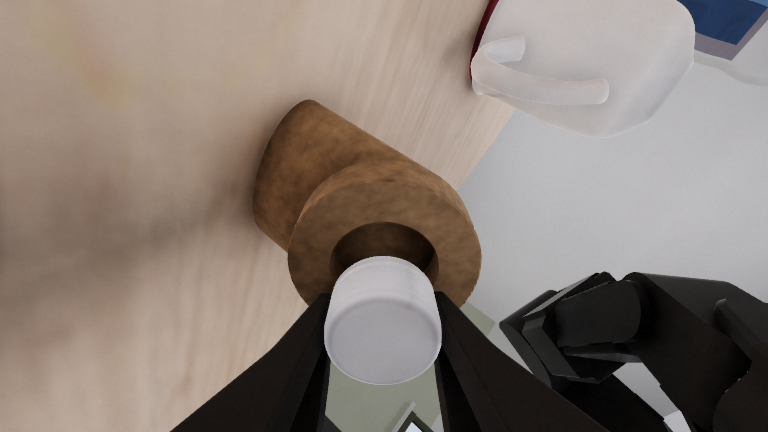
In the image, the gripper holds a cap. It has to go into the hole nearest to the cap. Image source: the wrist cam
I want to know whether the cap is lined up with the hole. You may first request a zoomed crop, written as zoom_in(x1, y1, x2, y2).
zoom_in(250, 182, 500, 432)
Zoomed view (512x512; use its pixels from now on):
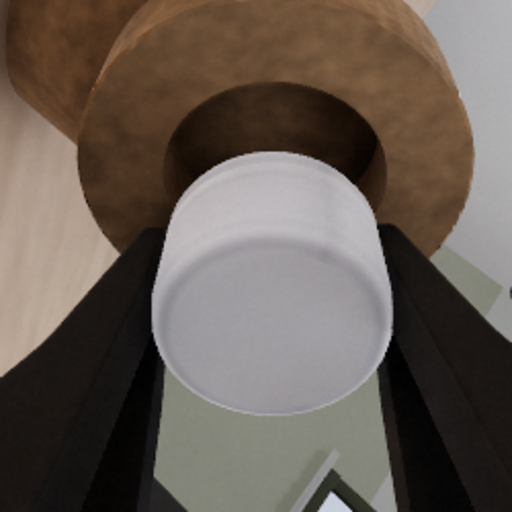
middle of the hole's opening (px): x=274, y=178
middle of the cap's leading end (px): x=273, y=233
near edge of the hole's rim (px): x=277, y=81
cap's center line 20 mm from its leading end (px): x=272, y=324
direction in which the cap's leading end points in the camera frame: [0.00, -0.39, 0.92]
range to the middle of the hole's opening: 11.3 cm
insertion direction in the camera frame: [0.02, -0.48, 0.88]
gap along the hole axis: 2.5 mm
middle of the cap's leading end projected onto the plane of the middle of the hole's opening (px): x=273, y=223

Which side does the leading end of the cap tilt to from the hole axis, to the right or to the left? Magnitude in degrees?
left, 0.7 deg

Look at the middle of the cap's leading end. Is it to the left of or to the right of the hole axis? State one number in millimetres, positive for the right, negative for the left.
0.0

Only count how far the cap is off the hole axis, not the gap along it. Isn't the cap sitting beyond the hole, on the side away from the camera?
Yes

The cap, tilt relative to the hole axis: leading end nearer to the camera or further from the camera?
further
